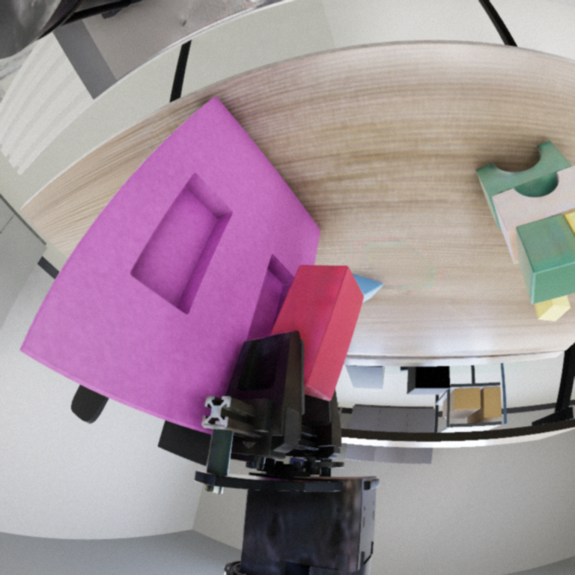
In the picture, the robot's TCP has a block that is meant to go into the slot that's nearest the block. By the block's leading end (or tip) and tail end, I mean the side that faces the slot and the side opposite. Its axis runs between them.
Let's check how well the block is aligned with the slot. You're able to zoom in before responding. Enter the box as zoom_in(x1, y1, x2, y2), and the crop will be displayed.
zoom_in(170, 230, 410, 470)
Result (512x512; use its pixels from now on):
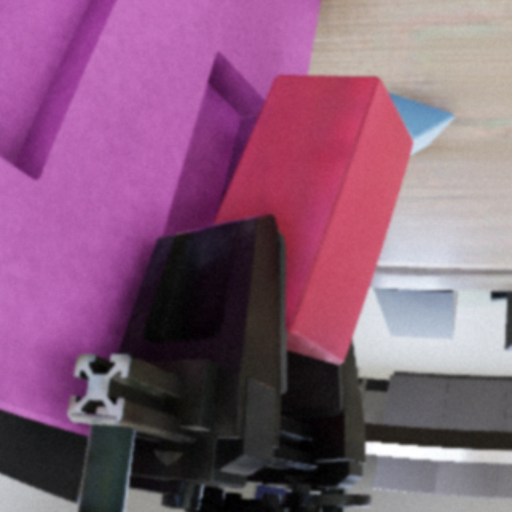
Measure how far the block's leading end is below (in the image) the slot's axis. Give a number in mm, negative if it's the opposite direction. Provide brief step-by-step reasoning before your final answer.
Leading end at (258, 206), slot at (223, 173)
Gap along the axis ≈ 11.1 mm
Pushed straight in, it lands at (223, 210)
Its miss has a component of 36.8 px toward the bottom of the picture
Scale that way ≈ 3.84 px/mm
Offset = 36.8 / 3.84 = 9.6 mm
Answer: 9.6
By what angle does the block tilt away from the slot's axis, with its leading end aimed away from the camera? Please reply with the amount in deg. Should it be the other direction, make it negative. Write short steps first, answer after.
Leading end at (258, 206)
20 mm back along its center line: (329, 217)
If it were straight, that would be at (330, 198)
The difference has a component of 1.4 px nearer to the camera
At about 2.0 px/mm, that's 1.4 / 2.0 = 0.7 mm
Its tail end leans asin(0.7 / 20) = 2° that way, so its leading end points further from the camera
Answer: 2
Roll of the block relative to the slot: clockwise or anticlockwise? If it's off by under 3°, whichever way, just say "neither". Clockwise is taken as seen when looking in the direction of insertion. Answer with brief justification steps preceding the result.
Across its leading end, its midline runs from (212, 319) to (299, 105)
Matched to the slot, that would run from (212, 319) to (299, 105)
So it's rolled about 0°
Answer: neither
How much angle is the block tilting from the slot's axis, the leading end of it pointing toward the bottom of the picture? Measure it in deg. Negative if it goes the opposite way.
-13
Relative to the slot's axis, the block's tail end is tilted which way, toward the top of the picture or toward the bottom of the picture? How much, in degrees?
down, 13°
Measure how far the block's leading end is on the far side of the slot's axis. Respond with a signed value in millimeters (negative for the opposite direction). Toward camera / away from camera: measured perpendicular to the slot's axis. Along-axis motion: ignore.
-2.1
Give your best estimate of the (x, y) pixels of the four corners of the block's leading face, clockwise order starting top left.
(275, 72), (320, 134), (242, 336), (177, 299)
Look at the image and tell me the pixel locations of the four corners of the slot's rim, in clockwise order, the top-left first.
(217, 49), (273, 109), (231, 303), (156, 258)
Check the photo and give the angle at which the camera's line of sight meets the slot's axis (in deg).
53°
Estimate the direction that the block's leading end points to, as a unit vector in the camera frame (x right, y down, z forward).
[-0.80, -0.05, 0.59]
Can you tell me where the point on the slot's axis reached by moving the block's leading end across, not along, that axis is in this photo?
(258, 168)
